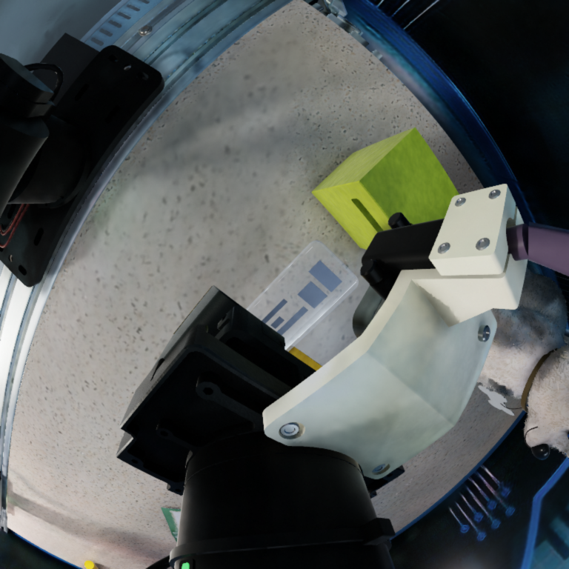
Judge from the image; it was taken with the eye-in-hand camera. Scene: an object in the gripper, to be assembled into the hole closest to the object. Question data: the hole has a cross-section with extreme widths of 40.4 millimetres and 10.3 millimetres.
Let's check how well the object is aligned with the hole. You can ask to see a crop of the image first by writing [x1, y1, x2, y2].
[210, 170, 420, 380]
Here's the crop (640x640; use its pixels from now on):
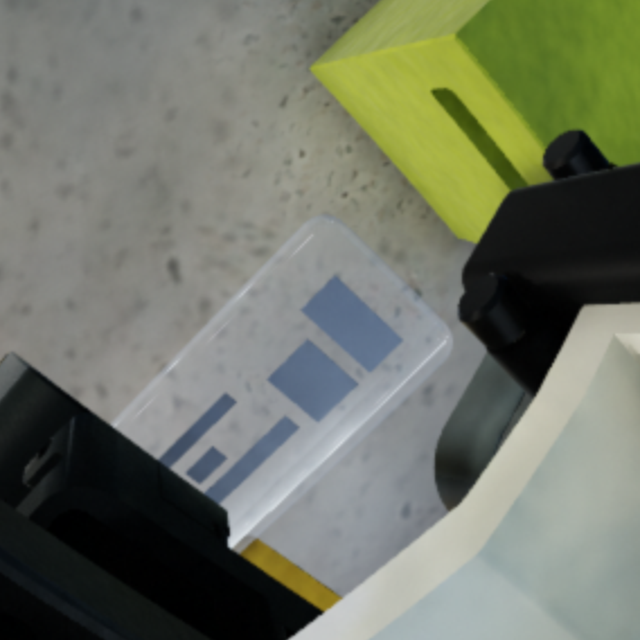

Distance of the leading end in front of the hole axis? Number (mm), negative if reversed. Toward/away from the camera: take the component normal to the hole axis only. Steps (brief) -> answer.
Leading end at (396,274), hole at (503,167)
Gap along the axis ≈ 30.6 mm
Pushed straight in, it lands at (508,158)
Its miss has a component of 9.9 px toward the viewer
Scale that way ≈ 1.69 px/mm
Offset = 9.9 / 1.69 = 5.9 mm
=> 5.9

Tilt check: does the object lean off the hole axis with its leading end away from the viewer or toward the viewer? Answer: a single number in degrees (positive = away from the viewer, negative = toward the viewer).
-10
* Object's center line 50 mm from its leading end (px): (208,460)
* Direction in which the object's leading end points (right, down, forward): [0.68, -0.70, -0.23]
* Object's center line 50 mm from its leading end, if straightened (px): (201,470)
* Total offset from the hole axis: 5.9 mm
